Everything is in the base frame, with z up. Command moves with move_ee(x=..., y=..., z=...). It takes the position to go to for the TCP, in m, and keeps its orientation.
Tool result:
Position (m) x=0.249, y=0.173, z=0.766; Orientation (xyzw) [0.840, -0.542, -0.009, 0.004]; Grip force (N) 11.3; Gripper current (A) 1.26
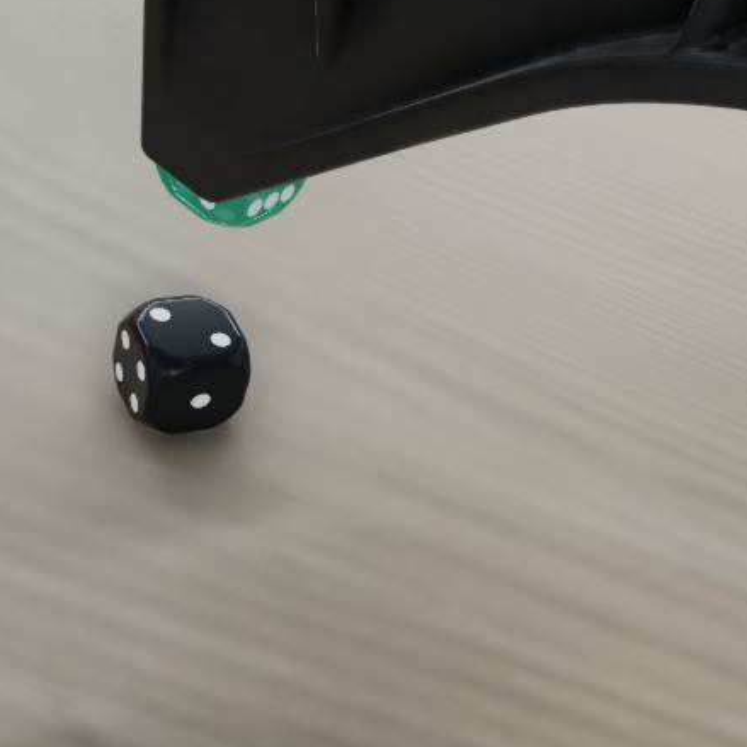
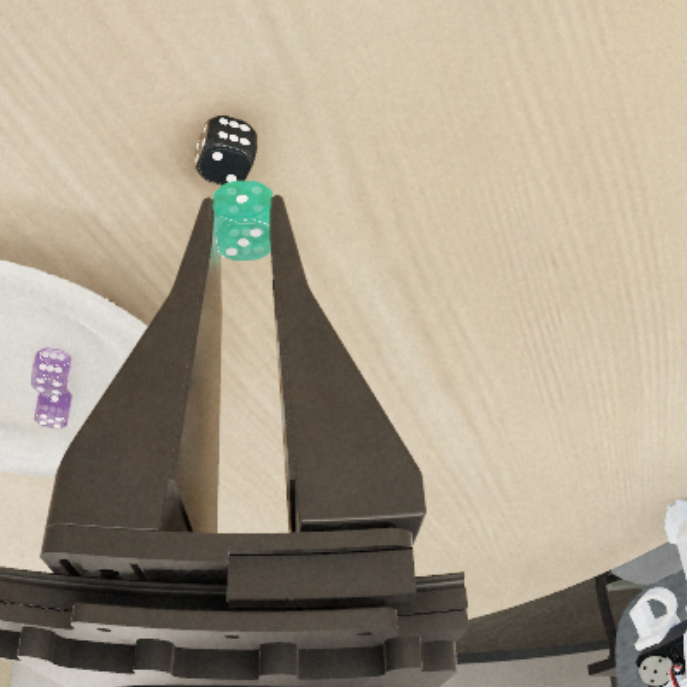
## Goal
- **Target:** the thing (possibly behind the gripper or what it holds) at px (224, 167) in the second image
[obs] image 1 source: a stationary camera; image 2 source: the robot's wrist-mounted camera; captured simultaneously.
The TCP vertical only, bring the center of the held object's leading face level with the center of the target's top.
move_ee(x=0.249, y=0.173, z=0.749)
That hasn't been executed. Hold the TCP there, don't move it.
move_ee(x=0.249, y=0.173, z=0.766)
